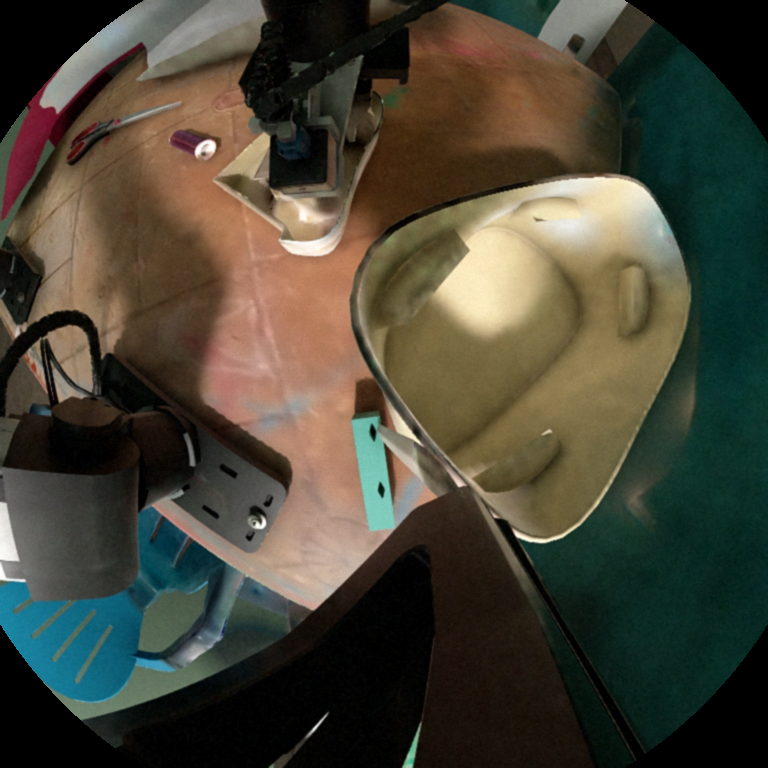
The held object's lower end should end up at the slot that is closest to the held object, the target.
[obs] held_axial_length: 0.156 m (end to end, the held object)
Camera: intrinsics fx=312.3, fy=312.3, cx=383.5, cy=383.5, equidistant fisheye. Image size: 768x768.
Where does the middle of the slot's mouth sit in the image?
[372, 432]
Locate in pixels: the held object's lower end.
[378, 430]
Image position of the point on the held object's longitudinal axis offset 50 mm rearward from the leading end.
[390, 441]
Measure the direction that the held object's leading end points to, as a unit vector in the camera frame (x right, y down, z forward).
[-0.12, 0.05, 0.99]
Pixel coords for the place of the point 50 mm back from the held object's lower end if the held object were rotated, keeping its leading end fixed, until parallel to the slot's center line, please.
[381, 448]
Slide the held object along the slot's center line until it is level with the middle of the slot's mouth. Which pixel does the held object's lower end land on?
[378, 429]
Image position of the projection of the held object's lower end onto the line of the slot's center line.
[372, 433]
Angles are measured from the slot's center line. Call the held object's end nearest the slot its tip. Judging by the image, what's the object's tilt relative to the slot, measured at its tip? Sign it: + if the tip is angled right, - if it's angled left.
-4.9°
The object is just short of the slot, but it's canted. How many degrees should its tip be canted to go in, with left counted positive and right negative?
-4.9°
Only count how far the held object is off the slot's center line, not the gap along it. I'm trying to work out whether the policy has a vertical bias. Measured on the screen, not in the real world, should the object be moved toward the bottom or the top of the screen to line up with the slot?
Bottom
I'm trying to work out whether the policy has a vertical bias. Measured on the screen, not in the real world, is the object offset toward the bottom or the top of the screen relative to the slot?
Top
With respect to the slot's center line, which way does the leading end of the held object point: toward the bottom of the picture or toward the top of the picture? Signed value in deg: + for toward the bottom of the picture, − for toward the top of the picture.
+3.5
